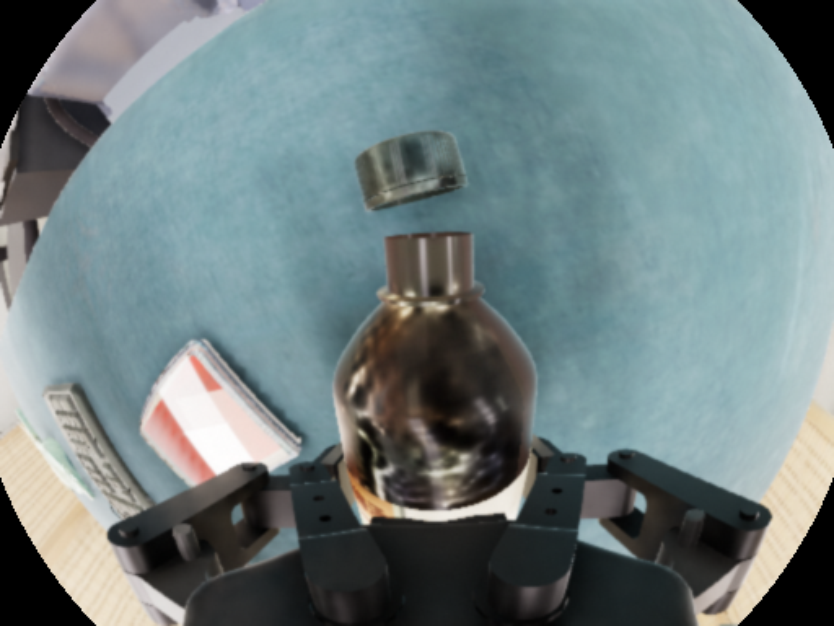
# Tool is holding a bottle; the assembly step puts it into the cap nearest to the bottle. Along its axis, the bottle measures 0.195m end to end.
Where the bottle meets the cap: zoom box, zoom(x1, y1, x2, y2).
zoom(230, 60, 620, 450)
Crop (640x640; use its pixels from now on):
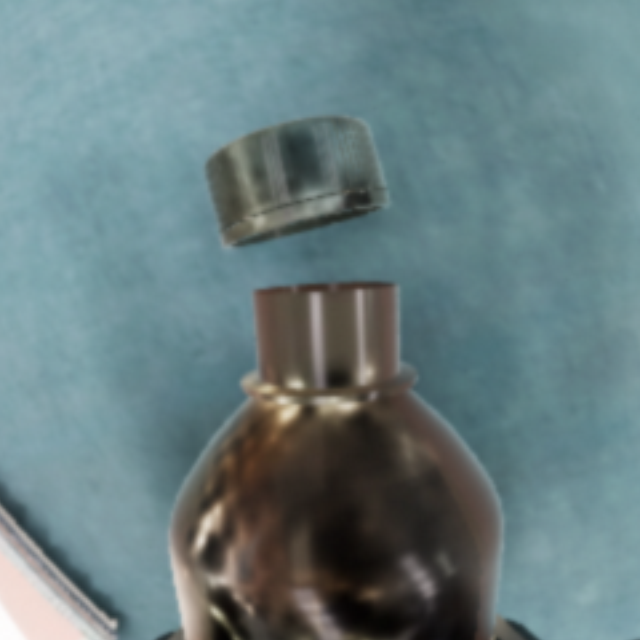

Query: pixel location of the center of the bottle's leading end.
(324, 286)

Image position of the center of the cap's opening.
(306, 225)

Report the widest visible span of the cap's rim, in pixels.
158 px

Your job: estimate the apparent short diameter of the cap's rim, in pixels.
11 px

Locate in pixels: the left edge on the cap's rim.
(231, 247)

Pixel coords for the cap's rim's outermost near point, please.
(305, 220)

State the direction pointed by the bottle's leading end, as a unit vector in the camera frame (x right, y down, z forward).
[-0.06, -0.95, -0.30]

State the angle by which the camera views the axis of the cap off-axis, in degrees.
86.2 degrees

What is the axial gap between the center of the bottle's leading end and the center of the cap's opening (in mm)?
11.0 mm

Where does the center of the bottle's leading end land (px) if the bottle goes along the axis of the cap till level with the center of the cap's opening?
(308, 224)

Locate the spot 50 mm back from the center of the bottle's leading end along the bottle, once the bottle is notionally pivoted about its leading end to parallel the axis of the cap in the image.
(385, 536)

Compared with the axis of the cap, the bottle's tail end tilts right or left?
left

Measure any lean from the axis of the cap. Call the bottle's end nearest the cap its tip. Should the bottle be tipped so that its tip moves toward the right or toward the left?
Its tip should move toward the left.

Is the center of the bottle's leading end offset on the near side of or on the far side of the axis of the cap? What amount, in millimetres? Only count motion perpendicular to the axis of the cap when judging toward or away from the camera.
Can't tell exactly from this view: somewhere between 27.0 mm to the near side and 2.0 mm to the far side. A closer look or another angle would help.
